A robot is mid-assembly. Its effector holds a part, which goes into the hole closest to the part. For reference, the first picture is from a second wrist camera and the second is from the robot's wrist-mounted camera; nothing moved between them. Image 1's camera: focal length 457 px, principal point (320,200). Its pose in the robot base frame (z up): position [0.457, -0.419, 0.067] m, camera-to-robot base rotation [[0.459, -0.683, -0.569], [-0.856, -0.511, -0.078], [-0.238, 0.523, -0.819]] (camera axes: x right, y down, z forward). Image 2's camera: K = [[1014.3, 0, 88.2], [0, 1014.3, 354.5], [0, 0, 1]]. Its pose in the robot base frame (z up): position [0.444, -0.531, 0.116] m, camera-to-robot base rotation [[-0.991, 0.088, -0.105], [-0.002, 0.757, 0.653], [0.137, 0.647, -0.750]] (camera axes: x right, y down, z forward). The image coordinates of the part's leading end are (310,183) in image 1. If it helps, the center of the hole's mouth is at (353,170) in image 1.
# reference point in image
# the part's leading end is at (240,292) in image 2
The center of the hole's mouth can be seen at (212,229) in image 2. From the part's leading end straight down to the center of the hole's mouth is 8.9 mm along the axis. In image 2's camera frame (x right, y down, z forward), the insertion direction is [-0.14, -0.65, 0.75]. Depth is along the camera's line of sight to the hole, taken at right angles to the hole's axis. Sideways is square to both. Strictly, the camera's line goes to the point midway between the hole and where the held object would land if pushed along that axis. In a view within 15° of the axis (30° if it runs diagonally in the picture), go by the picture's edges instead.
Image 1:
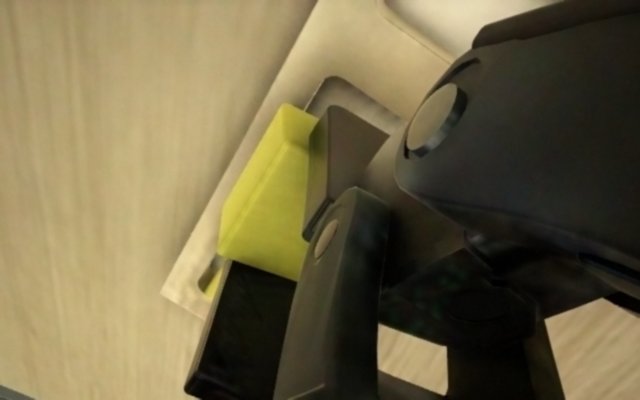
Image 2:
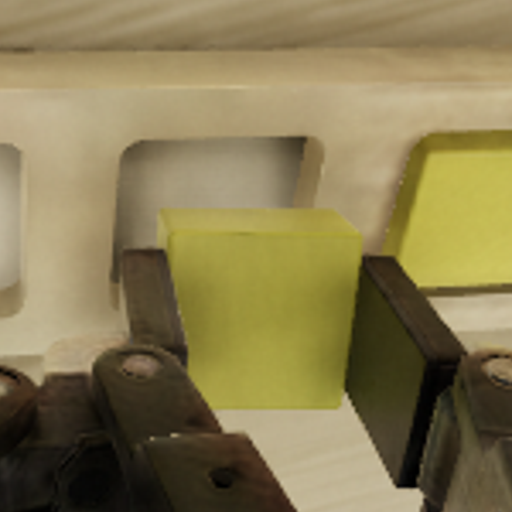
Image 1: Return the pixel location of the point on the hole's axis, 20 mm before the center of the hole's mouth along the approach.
(336,216)
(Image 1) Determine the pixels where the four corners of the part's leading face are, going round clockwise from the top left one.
(283,99), (402,159), (331,248), (221,206)
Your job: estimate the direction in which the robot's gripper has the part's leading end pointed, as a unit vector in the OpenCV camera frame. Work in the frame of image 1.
[-0.09, -0.60, 0.80]
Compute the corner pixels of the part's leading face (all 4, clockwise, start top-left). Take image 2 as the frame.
(157,205), (337,208), (317,372), (149,372)
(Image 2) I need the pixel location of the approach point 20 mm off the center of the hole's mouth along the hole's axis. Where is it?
(241,297)
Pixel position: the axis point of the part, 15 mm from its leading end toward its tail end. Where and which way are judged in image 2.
(257,321)
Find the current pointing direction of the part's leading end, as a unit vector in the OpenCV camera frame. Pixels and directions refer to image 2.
[-0.05, -0.37, 0.93]
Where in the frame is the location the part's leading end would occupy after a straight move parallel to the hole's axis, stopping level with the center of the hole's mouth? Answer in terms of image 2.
(228,262)
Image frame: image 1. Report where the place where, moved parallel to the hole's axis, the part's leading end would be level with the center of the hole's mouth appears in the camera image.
(319,165)
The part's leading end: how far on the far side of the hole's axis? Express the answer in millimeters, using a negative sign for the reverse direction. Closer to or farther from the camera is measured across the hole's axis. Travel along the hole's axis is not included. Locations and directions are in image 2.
8.4
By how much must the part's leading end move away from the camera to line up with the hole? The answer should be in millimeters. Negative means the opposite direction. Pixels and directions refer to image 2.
-8.4
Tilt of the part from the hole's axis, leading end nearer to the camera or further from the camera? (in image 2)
Further
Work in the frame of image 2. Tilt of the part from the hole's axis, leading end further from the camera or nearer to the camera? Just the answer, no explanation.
Further
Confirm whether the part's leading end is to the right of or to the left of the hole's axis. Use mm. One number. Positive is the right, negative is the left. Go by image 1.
-8.0
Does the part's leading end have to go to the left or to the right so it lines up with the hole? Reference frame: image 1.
Right
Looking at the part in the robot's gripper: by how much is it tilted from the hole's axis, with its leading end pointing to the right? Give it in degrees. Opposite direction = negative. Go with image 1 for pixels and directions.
-19
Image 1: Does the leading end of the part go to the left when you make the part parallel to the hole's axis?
No
